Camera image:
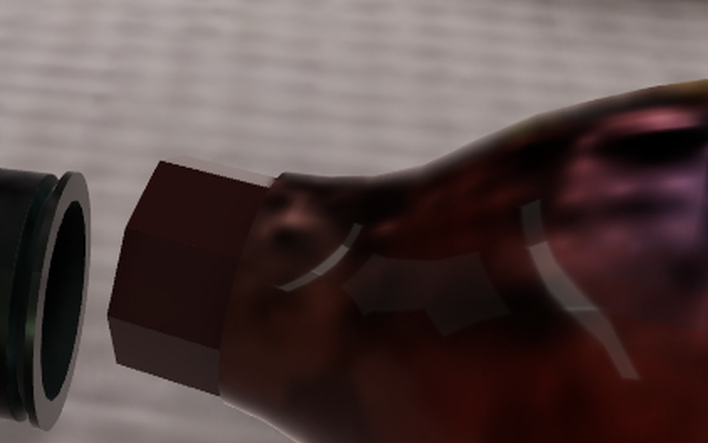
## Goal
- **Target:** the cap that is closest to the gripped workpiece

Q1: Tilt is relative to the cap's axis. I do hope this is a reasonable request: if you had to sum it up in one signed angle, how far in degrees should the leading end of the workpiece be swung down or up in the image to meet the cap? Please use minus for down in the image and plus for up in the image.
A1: -8°
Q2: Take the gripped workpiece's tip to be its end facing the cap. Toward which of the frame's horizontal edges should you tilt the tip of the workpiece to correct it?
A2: Toward the bottom edge
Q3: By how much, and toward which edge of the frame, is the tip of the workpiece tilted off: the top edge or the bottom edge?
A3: 8° toward the top edge
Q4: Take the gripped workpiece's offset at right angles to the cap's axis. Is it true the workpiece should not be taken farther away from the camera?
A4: No
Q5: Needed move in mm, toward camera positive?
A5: -6.5 mm
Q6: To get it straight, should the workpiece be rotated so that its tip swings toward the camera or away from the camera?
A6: Toward the camera
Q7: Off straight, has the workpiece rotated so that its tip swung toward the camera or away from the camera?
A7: Away from the camera
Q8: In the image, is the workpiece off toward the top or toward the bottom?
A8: Top
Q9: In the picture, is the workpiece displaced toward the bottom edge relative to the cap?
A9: No
